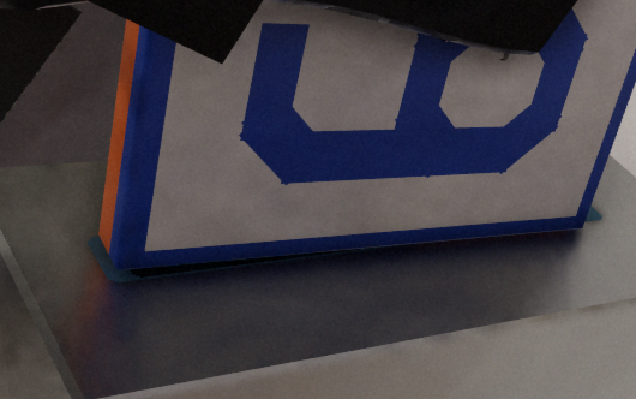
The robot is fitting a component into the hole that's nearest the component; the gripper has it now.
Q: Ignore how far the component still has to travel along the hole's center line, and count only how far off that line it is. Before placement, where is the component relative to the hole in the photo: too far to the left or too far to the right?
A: It's too far to the left.

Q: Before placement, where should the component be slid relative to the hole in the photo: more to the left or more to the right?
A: It should be slid more to the right.

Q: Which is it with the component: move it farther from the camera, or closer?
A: Move it farther from the camera, 2.7 mm.

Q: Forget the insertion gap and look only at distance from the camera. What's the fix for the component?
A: Move it away from the camera.

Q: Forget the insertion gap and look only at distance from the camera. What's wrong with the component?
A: Too close to the camera.

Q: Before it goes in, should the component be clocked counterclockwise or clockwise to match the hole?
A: counterclockwise
